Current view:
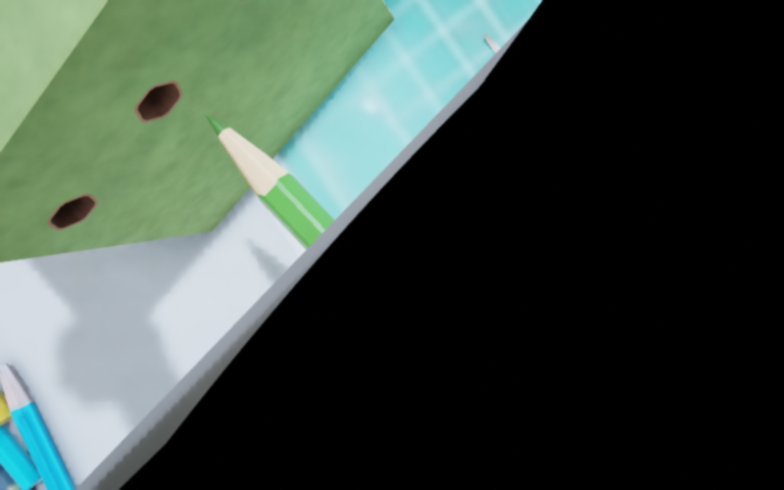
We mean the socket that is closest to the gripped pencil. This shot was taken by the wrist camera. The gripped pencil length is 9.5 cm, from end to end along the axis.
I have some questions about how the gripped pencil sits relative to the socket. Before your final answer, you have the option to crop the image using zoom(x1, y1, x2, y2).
zoom(120, 0, 360, 240)
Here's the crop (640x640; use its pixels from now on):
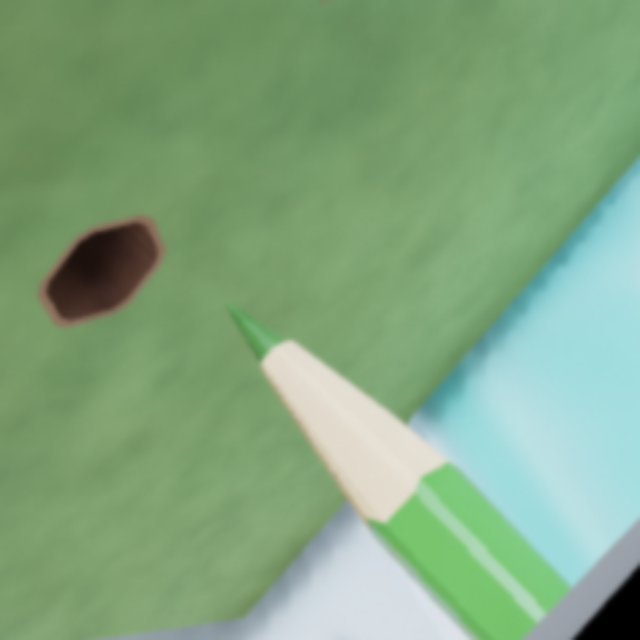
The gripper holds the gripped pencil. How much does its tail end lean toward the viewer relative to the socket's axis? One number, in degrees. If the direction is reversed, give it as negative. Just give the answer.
0
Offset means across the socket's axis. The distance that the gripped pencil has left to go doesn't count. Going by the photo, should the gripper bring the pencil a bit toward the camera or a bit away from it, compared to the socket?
A bit toward the camera, 1.8 mm.
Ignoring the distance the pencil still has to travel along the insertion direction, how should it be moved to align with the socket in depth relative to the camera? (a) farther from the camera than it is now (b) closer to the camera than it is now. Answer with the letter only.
b
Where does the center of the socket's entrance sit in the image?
(103, 272)
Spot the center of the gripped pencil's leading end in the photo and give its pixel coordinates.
(229, 304)
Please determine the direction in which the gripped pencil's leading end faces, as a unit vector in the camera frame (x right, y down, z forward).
[-0.69, -0.72, 0.07]
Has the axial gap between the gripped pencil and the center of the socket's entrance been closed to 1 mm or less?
no
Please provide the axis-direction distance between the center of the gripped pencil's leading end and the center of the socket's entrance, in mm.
6.9
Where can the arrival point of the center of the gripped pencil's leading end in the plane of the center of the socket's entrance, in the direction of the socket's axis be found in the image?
(164, 238)
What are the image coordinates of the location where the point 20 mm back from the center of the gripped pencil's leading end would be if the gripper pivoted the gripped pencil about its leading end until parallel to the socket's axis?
(418, 500)
